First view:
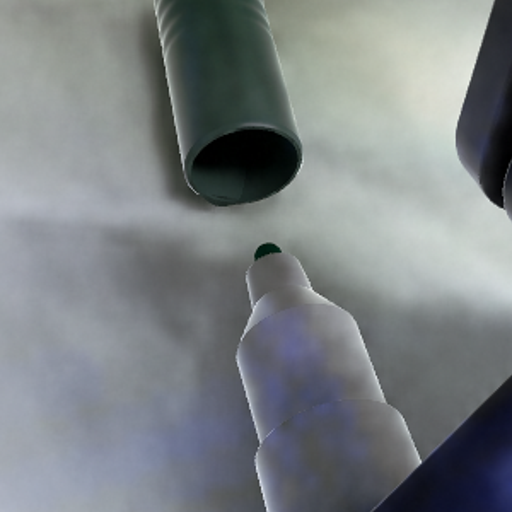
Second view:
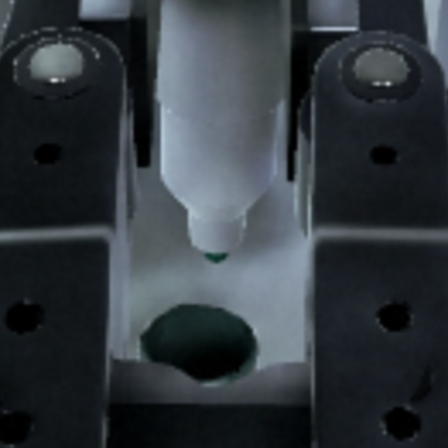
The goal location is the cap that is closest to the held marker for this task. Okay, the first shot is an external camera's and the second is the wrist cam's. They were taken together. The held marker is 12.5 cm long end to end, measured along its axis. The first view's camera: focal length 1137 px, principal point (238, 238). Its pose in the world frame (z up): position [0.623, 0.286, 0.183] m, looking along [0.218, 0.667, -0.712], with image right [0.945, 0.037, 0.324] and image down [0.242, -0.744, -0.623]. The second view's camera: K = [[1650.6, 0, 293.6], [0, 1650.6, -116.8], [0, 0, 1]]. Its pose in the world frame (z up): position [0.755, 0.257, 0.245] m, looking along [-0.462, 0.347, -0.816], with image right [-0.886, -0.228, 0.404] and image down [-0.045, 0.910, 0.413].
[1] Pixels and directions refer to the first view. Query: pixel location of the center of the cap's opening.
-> (244, 166)
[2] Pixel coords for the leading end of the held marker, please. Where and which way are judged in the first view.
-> (265, 247)
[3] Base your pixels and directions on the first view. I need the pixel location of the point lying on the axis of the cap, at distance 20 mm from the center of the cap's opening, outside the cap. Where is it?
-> (270, 282)
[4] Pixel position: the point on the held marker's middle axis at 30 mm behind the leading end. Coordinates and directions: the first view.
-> (329, 442)
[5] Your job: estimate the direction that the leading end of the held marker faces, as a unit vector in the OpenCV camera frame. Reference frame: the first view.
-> [-0.22, -0.72, 0.66]
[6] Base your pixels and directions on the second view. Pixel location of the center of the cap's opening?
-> (198, 343)
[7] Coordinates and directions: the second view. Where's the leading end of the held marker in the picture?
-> (216, 258)
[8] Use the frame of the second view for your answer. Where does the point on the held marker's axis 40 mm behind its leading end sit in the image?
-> (221, 18)
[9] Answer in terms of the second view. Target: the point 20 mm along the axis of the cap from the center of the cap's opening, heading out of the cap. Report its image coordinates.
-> (200, 228)
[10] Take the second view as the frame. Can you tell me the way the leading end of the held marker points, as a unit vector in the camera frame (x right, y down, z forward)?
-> [-0.04, 0.85, 0.52]
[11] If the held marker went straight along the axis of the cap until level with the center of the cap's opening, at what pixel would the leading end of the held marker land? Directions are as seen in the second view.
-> (214, 355)
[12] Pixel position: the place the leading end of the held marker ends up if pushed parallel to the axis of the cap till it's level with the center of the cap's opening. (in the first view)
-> (243, 151)
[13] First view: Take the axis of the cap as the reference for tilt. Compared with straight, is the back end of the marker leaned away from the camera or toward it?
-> Toward the camera
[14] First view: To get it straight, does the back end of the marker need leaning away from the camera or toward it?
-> Away from the camera
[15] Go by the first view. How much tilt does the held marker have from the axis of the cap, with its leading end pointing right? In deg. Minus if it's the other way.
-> -4
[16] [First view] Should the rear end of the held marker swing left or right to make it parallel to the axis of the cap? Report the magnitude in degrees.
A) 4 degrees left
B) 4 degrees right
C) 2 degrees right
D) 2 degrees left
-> A
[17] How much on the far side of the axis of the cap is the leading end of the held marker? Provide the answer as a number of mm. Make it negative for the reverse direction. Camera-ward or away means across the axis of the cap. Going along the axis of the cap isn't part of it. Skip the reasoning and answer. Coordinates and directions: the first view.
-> -3.2
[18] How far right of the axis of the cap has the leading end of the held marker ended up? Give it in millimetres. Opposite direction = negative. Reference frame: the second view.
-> 2.2
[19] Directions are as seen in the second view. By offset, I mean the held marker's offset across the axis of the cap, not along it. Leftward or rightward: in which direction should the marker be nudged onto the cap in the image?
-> Leftward
